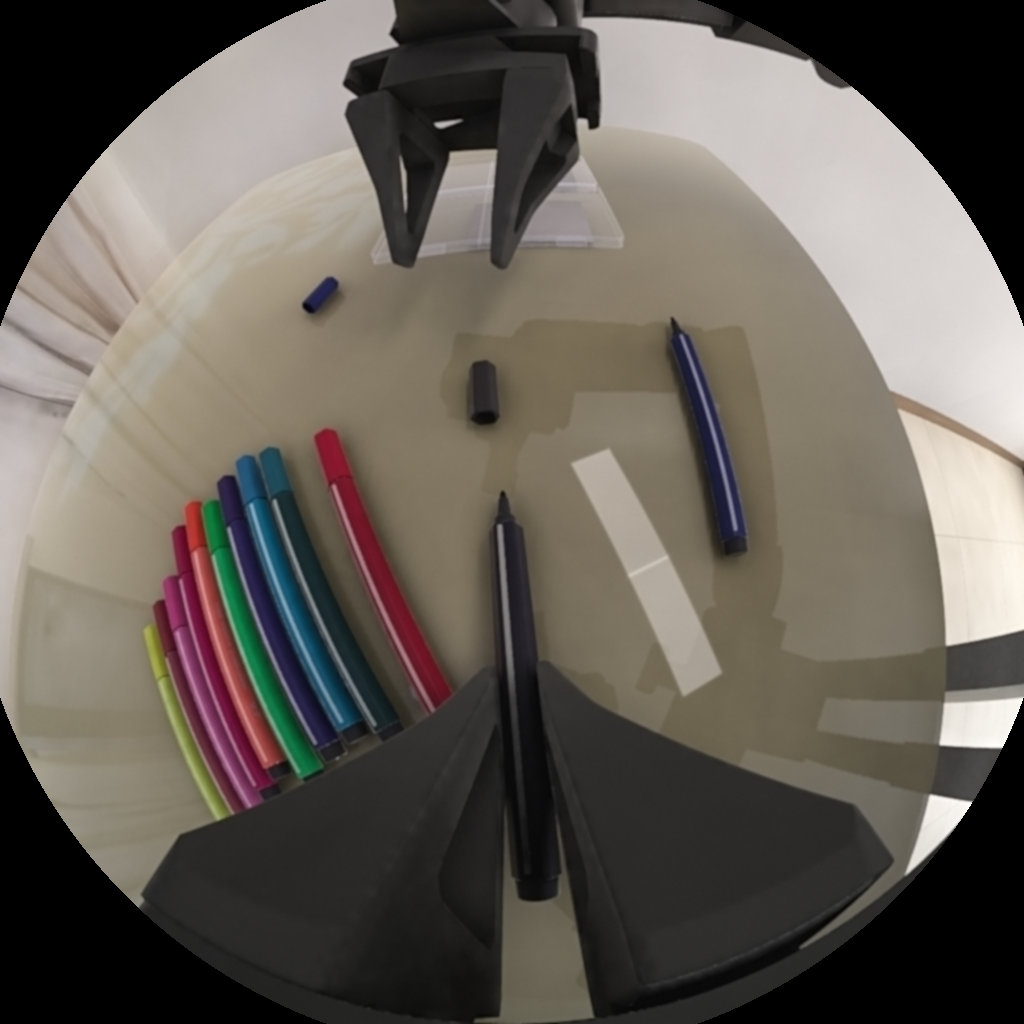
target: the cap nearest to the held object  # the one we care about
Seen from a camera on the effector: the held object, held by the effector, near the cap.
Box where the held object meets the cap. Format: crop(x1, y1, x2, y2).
crop(380, 360, 640, 620)
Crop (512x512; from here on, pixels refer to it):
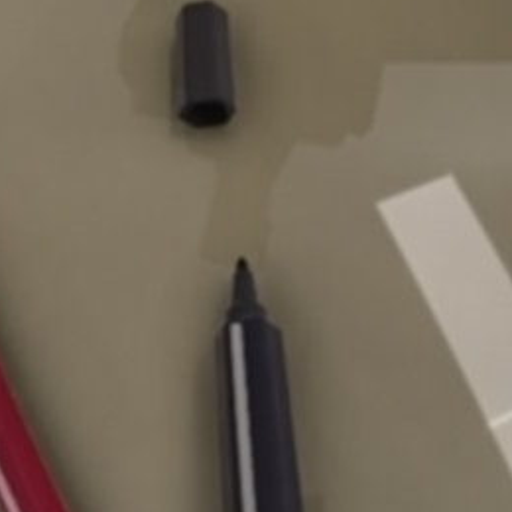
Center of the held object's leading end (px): [241, 256]
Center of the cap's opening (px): [207, 114]
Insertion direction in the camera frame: [-0.09, -0.93, 0.35]
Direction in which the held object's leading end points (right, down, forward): [-0.08, -0.75, 0.66]
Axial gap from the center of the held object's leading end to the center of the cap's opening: 31.0 mm
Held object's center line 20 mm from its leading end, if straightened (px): [250, 367]
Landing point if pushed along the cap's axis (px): [229, 110]

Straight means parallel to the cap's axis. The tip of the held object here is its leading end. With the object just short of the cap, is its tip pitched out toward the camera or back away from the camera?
Back away from the camera

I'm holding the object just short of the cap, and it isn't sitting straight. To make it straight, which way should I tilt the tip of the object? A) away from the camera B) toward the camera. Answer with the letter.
B

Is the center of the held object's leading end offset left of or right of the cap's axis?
Right

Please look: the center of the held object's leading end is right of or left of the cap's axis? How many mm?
4.2 mm right
